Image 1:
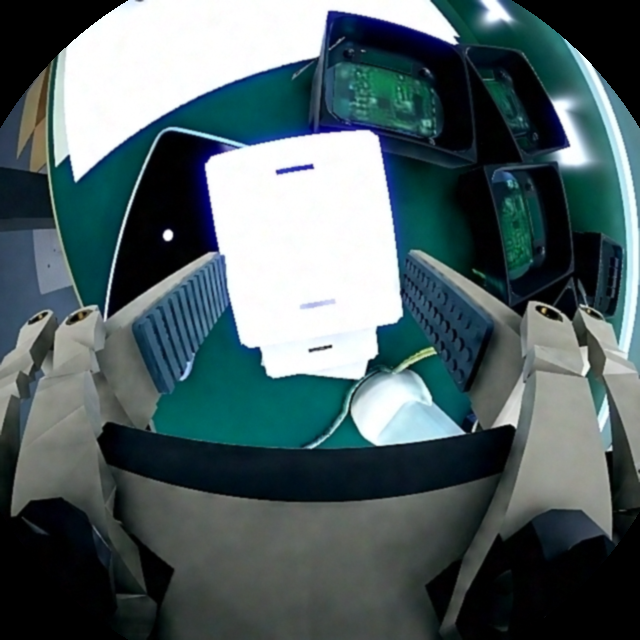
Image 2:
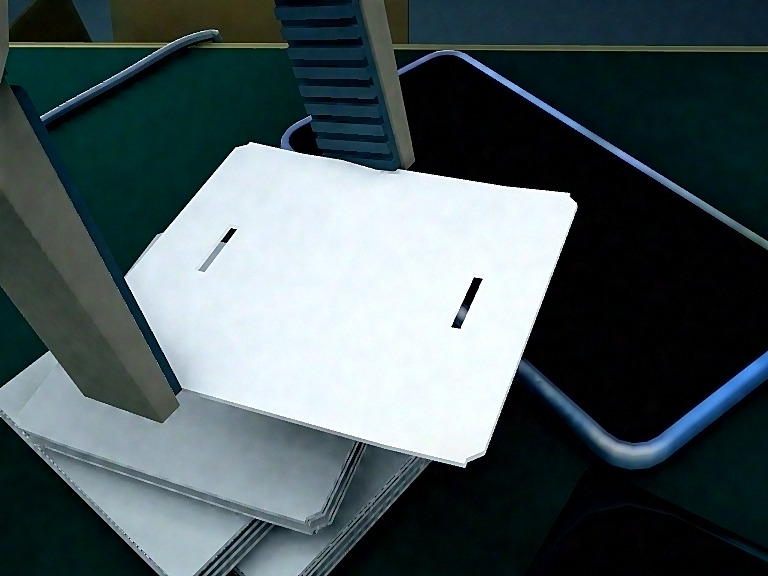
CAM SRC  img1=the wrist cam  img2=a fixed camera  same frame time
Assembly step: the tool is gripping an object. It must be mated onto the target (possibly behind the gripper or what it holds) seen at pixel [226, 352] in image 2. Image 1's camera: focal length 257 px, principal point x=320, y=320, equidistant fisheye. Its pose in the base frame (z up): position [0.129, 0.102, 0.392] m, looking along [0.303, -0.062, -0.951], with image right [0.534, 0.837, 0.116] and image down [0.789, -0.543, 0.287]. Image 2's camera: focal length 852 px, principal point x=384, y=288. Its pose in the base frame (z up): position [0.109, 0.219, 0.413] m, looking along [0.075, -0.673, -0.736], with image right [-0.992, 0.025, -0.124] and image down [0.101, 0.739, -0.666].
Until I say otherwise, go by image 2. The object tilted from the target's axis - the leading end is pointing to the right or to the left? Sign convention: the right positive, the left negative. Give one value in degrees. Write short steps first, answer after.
Leading end at x=336, y=277
10 mm back along its center line: x=328, y=237
If it were straight, that would be at x=327, y=239
The difference has a component of 2.0 px to the right
At about 5.52 px/mm, that's 2.0 / 5.52 = 0.4 mm
Its back end leans asin(0.4 / 10) = 2° that way, so its leading end points to the left
Answer: -2
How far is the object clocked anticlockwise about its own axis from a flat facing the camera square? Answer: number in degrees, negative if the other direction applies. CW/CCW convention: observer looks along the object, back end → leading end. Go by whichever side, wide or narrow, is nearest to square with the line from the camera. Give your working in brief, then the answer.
Across its leading end, its midline runs from x=191, y=246 to x=502, y=312
Square to the camera, that would run from x=166, y=311 to x=503, y=244
So it's rolled about 32° clockwise
Answer: -32
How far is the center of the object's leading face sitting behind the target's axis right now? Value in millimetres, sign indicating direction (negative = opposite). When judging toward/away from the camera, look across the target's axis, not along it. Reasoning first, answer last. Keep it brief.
Image 2: leading end at x=336, y=277, target at x=226, y=352
Image 1: leading end at x=306, y=236, target at x=313, y=304
Let g be the gap along the axis, d the offset away from image 2's camera, and s the offset to the right in image 2
s ≈ 26.6 mm
In image 2 it looks 5.0 mm out along the axis: 0.66 g + 0.75 d - 0.07 s = 5.0
In image 1 it looks 6.8 mm across the axis (right is positive): -0.87 d - 0.49 s = 6.8
Solving: g = 36.3 mm, d = -22.8 mm
Answer: -22.8
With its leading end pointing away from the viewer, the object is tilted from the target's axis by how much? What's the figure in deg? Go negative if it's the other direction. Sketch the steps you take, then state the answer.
Leading end at x=336, y=277
10 mm back along its center line: x=328, y=237
If it were straight, that would be at x=327, y=239
The difference has a component of 1.8 px away from the viewer
At about 3.85 px/mm, that's 1.8 / 3.85 = 0.5 mm
Its back end leans asin(0.5 / 10) = 3° that way, so its leading end points toward the viewer
Answer: -3
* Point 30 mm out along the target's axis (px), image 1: x=319, y=321
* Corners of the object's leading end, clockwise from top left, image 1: x=207, y=174, x=378, y=145, x=400, y=305, x=239, y=333
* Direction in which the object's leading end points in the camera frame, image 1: [-0.06, -0.30, 0.95]
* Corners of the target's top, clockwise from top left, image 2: x=162, y=226, x=431, y=283, x=315, y=527, x=8, y=426
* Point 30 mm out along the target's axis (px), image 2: x=189, y=264
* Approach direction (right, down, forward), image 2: [0.12, 0.67, 0.74]
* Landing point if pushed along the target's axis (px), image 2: x=363, y=388
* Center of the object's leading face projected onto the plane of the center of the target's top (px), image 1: x=301, y=238
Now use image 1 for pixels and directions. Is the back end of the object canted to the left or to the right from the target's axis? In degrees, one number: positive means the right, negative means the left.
-3
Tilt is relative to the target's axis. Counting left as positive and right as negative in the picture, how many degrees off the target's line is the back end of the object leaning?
3°
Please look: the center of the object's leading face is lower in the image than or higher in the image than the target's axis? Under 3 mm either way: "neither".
Higher
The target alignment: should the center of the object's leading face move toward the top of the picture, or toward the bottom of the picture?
Down
